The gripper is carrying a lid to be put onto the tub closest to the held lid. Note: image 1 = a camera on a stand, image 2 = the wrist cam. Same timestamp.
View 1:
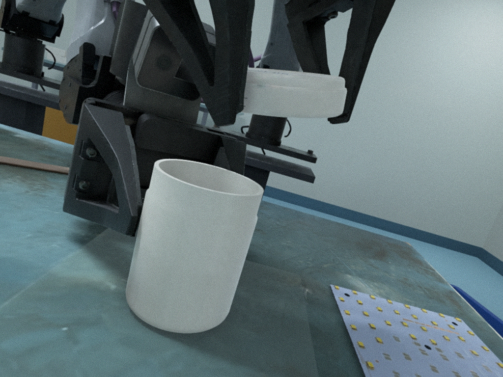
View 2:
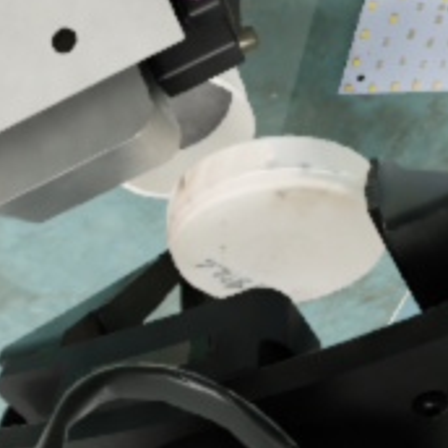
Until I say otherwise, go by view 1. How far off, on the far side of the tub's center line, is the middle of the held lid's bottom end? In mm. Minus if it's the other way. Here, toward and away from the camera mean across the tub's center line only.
5.2
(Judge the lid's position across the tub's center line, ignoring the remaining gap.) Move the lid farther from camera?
No
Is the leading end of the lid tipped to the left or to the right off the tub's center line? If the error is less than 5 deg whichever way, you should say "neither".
right
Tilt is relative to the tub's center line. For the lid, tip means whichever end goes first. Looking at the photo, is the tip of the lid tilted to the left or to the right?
To the right.
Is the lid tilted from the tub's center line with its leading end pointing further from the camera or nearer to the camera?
further
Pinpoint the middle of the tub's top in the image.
(210, 175)
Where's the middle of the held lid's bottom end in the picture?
(275, 106)
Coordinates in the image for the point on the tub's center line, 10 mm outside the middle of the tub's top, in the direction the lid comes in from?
(215, 155)
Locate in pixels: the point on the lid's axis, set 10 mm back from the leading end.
(277, 84)
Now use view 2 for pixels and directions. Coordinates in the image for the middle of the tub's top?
(177, 140)
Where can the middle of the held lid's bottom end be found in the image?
(276, 208)
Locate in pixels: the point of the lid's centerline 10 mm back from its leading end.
(279, 237)
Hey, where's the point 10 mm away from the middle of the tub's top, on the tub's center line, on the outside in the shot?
(183, 160)
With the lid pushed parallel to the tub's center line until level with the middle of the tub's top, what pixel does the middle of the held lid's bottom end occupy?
(240, 124)
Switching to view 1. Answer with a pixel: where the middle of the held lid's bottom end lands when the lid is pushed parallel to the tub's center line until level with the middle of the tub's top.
(252, 184)
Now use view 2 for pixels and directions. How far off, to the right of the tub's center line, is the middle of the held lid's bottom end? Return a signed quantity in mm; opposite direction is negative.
21.5
